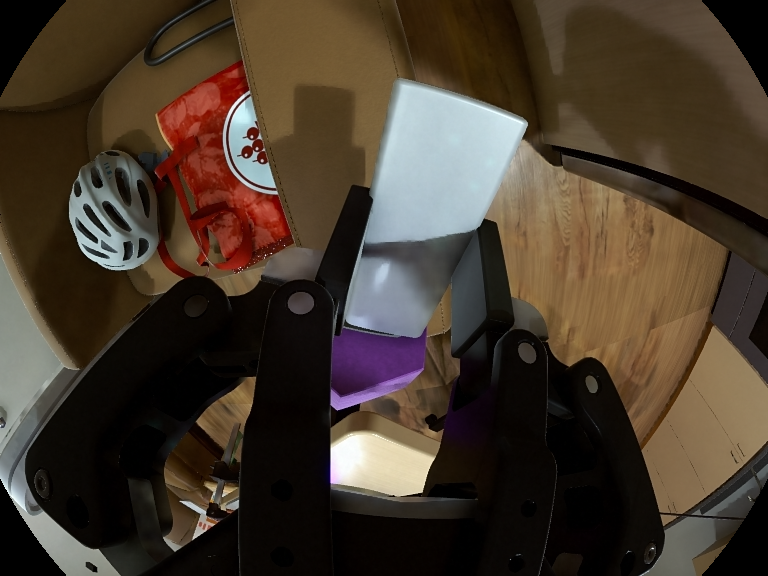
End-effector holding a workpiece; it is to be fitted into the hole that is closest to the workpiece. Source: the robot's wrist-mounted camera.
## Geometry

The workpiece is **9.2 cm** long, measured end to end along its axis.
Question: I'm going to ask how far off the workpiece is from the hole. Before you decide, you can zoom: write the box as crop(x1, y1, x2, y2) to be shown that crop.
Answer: crop(180, 0, 620, 440)
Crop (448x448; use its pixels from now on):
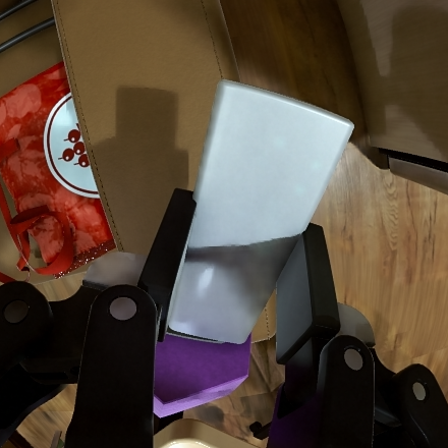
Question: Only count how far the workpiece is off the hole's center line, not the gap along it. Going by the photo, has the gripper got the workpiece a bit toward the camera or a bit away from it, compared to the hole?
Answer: A bit toward the camera, 1.1 mm.
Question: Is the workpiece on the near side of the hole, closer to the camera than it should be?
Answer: Yes
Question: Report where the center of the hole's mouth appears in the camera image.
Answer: [180, 321]
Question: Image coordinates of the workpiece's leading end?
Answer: [207, 331]
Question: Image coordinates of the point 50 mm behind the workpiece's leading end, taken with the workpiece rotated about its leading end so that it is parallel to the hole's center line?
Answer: [242, 251]
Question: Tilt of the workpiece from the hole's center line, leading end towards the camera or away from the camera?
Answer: Towards
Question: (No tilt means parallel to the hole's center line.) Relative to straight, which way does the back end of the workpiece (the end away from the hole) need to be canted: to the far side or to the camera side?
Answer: Camera side
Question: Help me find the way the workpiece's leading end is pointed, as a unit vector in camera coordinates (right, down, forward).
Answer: [-0.20, 0.64, 0.74]
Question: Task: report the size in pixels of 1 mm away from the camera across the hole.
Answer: 2.1
